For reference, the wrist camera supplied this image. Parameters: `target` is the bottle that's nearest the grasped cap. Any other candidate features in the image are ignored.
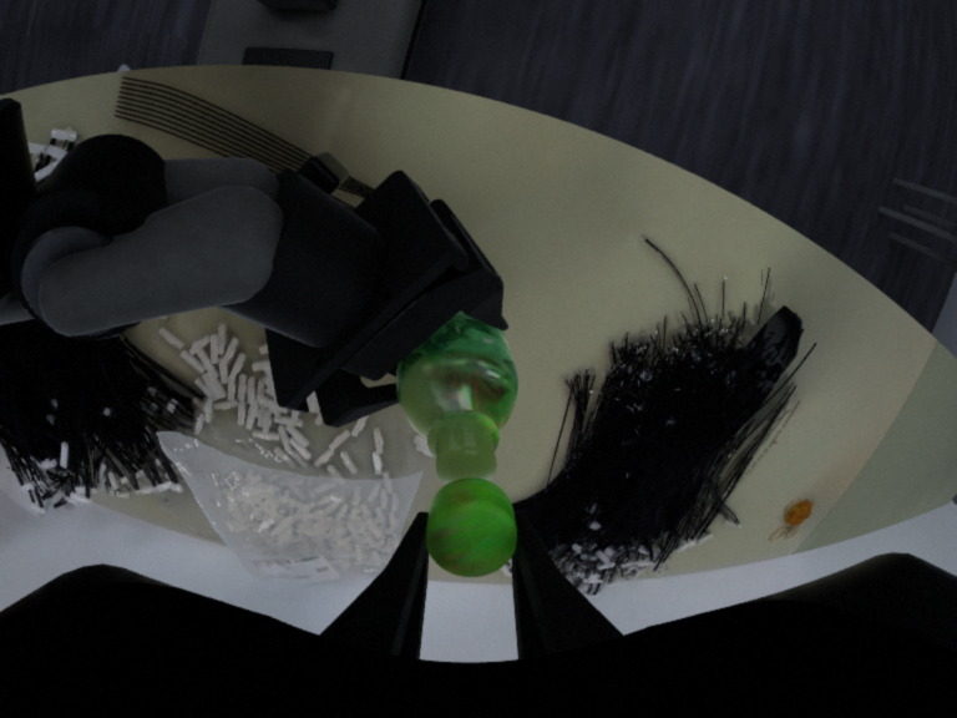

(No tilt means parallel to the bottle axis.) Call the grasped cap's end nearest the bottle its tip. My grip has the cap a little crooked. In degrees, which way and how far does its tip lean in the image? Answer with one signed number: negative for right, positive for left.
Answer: -2°

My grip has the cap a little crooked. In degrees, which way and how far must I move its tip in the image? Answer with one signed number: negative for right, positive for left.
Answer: 2°

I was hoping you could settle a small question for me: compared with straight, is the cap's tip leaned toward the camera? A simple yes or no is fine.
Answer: No

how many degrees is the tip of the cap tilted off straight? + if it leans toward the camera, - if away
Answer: -24°

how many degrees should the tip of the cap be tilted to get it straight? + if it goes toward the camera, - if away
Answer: +24°
